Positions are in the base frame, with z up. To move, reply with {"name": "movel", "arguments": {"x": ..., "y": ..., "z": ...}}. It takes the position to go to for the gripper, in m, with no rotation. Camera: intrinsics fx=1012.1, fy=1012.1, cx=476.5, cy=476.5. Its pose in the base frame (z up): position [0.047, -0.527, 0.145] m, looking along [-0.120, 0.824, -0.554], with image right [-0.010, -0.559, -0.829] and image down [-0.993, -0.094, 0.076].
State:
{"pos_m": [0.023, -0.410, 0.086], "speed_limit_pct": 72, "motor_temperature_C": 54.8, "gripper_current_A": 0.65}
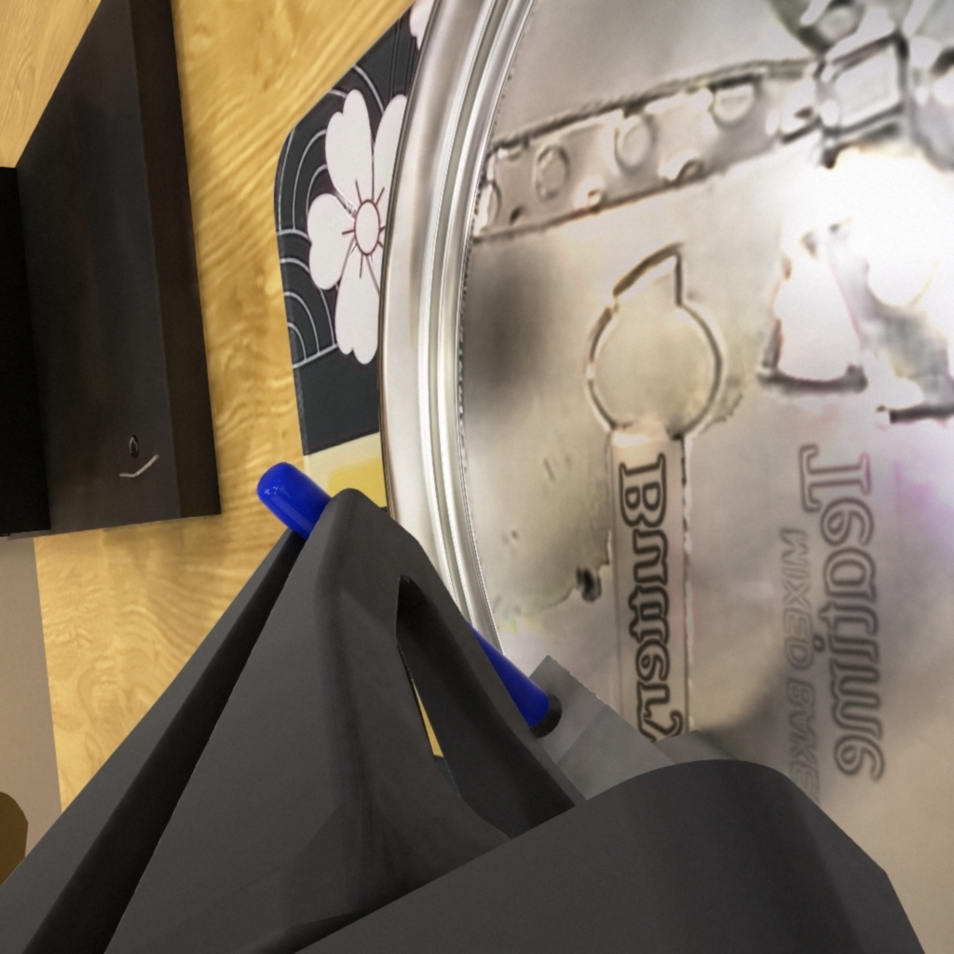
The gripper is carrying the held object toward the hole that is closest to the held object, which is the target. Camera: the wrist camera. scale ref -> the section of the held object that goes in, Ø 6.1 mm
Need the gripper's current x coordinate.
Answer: 0.023
